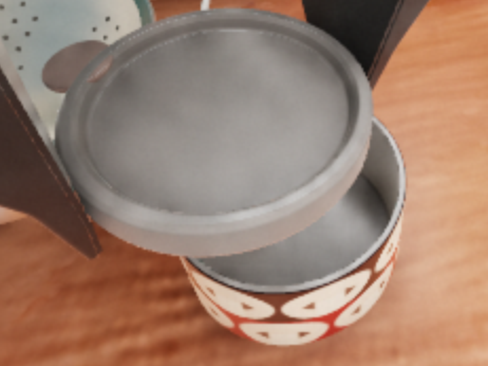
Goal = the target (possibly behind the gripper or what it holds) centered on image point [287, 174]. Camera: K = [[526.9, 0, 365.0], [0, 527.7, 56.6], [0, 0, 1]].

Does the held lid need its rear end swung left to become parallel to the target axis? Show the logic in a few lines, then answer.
Lower end at x=226, y=123
10 mm back along its center line: x=222, y=92
If it were straight, that would be at x=219, y=93
The difference has a component of 3.4 px right
At about 4.73 px/mm, that's 3.4 / 4.73 = 0.7 mm
Its rear end leans asin(0.7 / 10) = 4° that way, so its lower end points left
Final answer: yes
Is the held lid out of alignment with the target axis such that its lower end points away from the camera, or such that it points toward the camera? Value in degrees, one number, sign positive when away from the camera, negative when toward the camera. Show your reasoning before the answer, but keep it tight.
If it were straight, the held lid would be seen about 42° from end-on
It's seen about 43° from end-on
Its rear end leans 43 - 42 = 1° away from the camera, so its lower end points toward the camera
Final answer: -1
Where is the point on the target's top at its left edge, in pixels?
x=162, y=202
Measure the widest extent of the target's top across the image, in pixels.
247 px
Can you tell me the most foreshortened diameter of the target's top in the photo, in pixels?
203 px
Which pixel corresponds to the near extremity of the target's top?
x=313, y=290
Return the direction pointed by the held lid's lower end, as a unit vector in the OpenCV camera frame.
[-0.09, 0.76, 0.65]
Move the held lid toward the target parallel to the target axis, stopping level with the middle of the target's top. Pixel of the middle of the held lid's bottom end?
x=239, y=179
